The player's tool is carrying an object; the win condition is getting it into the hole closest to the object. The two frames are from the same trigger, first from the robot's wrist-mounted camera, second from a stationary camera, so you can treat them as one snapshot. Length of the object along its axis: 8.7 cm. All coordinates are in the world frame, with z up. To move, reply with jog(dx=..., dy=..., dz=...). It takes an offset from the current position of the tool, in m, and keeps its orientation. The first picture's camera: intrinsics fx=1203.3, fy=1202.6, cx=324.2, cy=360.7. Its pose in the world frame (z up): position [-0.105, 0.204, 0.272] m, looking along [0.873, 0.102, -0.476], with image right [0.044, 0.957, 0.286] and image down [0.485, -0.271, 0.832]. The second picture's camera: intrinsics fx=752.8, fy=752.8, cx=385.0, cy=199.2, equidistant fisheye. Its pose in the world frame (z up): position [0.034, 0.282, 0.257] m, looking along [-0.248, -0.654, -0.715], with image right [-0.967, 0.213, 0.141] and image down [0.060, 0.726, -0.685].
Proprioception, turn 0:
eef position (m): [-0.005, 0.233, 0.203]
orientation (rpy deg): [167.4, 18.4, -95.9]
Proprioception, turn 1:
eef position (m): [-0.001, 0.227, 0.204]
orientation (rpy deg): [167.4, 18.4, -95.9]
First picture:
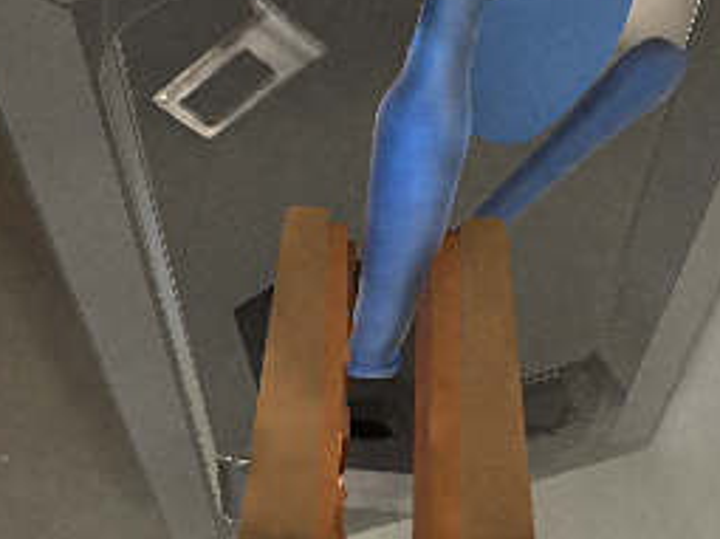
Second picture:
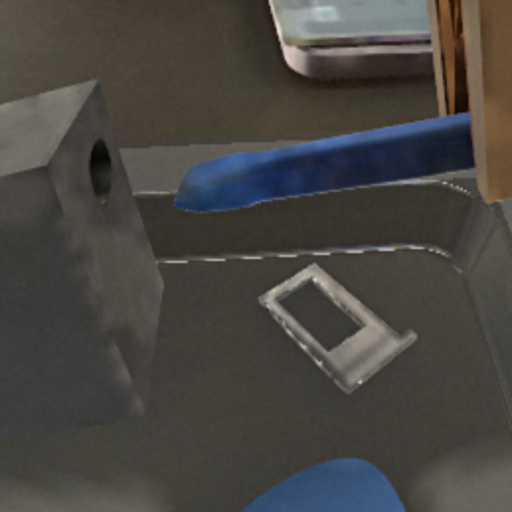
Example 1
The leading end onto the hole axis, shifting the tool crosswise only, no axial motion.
jog(dx=0.001, dy=-0.001, dz=0.005)
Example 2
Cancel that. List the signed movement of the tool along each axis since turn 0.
[0.004, -0.006, 0.001]
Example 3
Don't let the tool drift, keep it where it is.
jog(dx=0.000, dy=0.000, dz=0.000)
